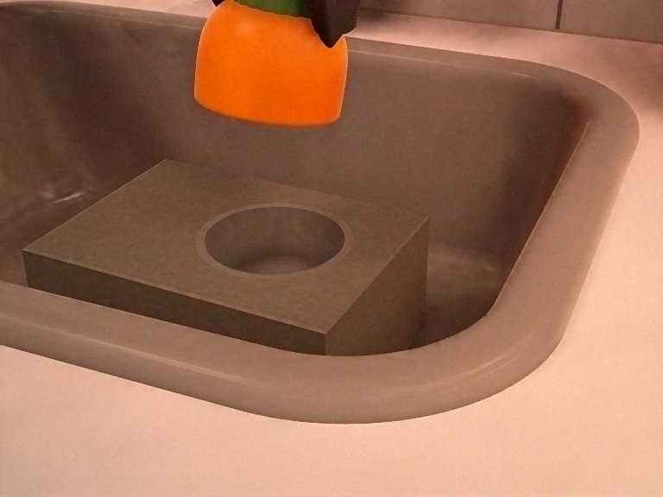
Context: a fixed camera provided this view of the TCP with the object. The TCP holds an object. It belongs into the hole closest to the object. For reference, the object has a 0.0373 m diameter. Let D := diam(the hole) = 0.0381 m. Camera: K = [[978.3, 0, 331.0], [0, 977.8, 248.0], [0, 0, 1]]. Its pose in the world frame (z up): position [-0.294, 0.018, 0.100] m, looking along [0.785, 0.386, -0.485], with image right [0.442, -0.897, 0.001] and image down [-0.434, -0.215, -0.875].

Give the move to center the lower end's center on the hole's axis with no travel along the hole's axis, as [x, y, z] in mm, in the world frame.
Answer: [0.1, -1.0, 0.0]
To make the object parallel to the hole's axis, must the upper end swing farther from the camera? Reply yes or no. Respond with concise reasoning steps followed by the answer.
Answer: If it were straight, the object would be seen about 69° from end-on
It's seen about 76° from end-on
Its upper end leans 76 - 69 = 7° farther from the camera, so its lower end points closer to the camera
Answer: no
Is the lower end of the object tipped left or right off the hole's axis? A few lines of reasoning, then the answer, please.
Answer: Lower end at [266, 105]
20 mm back along its center line: [277, 25]
If it were straight, that would be at [264, 27]
The difference has a component of 13.1 px right
At about 4.14 px/mm, that's 13.1 / 4.14 = 3.2 mm
Its upper end leans asin(3.2 / 20) = 9° that way, so its lower end points left
Answer: left
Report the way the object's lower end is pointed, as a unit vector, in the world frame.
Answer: [-0.18, 0.08, -0.98]
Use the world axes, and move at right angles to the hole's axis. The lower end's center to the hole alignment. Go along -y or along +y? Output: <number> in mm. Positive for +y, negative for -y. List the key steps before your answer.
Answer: Move right ≈ 0.9 mm, along [0.50, -0.87, 0.00]
Move farther from the camera ≈ -0.4 mm, along [0.87, 0.50, 0.00]
y: 0.9 × -0.87 + -0.4 × 0.5 = -1.0 mm
Answer: -1.0
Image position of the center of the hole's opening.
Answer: [274, 238]
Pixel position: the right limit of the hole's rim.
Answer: [344, 236]
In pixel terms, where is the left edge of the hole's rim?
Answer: [203, 240]
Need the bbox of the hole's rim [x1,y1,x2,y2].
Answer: [204, 206, 344, 274]
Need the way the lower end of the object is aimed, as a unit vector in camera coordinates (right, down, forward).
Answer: [-0.15, 0.92, 0.37]
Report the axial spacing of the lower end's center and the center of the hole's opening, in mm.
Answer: 37.7 mm
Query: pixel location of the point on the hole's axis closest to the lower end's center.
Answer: [270, 106]
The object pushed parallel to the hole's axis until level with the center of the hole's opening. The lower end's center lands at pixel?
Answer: [270, 237]
